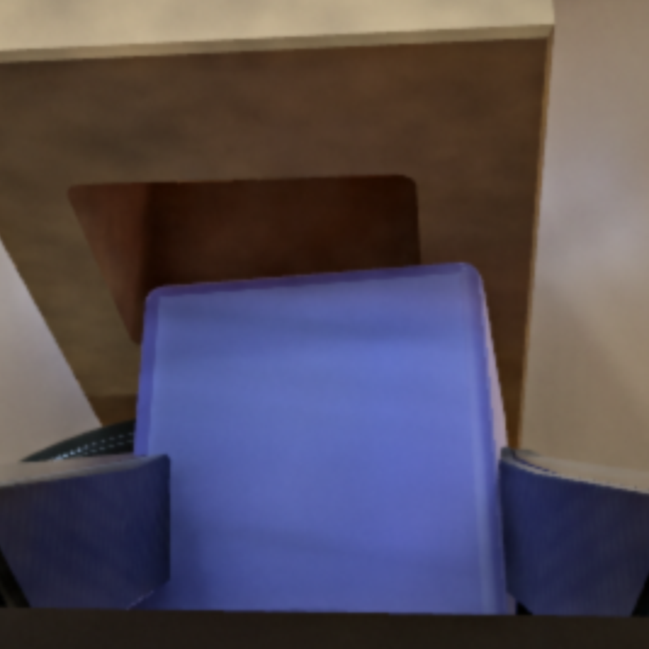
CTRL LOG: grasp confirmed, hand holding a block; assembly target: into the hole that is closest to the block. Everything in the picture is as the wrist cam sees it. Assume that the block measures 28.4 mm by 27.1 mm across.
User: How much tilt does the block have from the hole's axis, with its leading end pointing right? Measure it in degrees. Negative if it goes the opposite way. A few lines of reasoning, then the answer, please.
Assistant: Leading end at (335, 349)
20 mm back along its center line: (337, 577)
If it were straight, that would be at (332, 579)
The difference has a component of 4.3 px right
At about 12.72 px/mm, that's 4.3 / 12.72 = 0.3 mm
Its back end leans asin(0.3 / 20) = 1° that way, so its leading end points left
Final answer: -1
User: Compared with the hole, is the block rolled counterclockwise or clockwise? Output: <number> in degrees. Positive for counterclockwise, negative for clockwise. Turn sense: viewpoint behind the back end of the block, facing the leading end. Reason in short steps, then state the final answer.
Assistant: Across its leading end, its midline runs from (185, 359) to (492, 338)
Matched to the hole, that would run from (182, 353) to (493, 344)
So it's rolled about 5° counterclockwise
Final answer: +5
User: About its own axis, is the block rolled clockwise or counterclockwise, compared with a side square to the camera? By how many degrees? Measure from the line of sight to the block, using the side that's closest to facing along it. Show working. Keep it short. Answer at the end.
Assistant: Across its leading end, its midline runs from (185, 359) to (492, 338)
Square to the camera, that would run from (181, 348) to (492, 349)
So it's rolled about 9° counterclockwise
Final answer: 9 degrees counterclockwise
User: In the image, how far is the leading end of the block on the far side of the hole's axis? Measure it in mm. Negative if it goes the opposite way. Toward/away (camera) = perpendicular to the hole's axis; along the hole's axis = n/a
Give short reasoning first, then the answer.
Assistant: Leading end at (335, 349), hole at (258, 270)
Gap along the axis ≈ 5.7 mm
Pushed straight in, it lands at (336, 290)
Its miss has a component of 17.7 px farther from the camera
Scale that way ≈ 5.4 px/mm
Offset = 17.7 / 5.4 = 3.3 mm
Final answer: +3.3
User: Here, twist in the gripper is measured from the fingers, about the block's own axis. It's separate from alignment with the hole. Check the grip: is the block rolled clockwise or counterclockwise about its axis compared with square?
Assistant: counterclockwise
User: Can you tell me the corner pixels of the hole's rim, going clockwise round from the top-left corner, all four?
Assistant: (62, 184), (415, 173), (425, 343), (133, 346)
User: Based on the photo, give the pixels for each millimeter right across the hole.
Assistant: 11.4
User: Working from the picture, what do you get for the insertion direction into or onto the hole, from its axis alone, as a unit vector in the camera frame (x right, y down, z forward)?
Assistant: [0.06, -0.83, 0.56]
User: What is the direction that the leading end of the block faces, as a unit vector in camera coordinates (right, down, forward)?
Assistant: [0.05, -0.81, 0.58]
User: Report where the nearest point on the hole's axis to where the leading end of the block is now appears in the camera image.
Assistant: (255, 329)
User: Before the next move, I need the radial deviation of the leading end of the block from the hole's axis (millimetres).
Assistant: 7.7
